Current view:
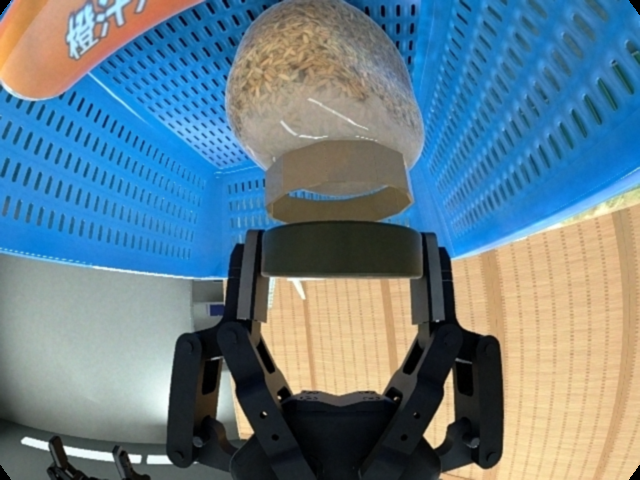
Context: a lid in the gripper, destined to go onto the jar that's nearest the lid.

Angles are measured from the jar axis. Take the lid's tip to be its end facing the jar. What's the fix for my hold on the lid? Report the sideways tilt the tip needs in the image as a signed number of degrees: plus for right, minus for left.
-4.7°
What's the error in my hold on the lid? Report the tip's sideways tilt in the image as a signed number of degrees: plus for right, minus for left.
4.7°
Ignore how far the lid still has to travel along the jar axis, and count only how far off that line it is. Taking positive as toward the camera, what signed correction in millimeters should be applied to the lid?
+8.4 mm
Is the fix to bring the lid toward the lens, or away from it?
Toward the lens, 8.4 mm.
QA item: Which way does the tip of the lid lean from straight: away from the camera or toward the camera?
The tip leans 2.1° toward the camera.
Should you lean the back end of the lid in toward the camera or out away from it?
toward
